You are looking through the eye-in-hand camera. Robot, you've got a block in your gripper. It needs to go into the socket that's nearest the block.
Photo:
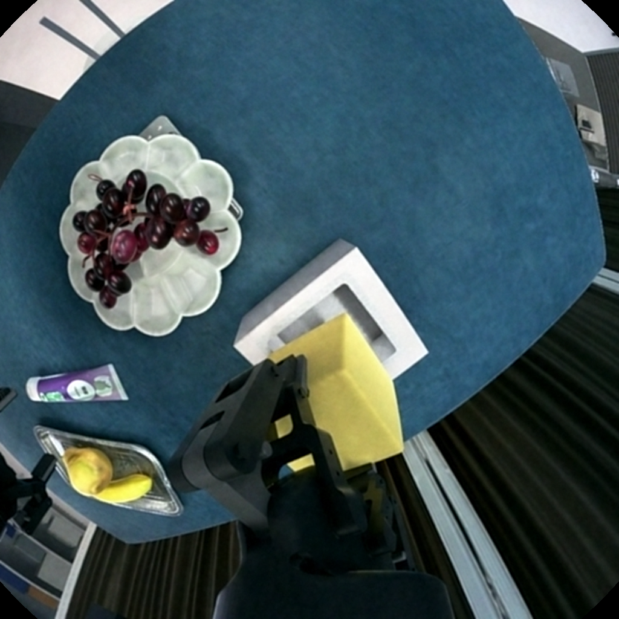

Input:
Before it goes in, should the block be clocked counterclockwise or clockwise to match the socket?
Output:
counterclockwise
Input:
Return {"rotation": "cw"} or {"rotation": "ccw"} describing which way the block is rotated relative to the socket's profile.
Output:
{"rotation": "cw"}
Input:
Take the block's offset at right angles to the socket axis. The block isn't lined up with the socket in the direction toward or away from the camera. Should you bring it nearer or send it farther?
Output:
Nearer
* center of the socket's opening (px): [334, 348]
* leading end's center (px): [330, 369]
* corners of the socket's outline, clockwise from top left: [264, 343], [345, 280], [397, 350], [325, 402]
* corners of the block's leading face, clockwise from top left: [267, 354], [345, 309], [393, 381], [318, 415]
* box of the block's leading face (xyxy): [267, 309, 393, 415]
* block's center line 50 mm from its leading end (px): [324, 414]
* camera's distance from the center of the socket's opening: 21.8 cm
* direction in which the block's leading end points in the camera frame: [0.14, -0.37, 0.92]
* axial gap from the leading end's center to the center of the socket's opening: 10 mm
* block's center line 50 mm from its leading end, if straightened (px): [343, 412]
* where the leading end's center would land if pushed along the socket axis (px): [328, 362]
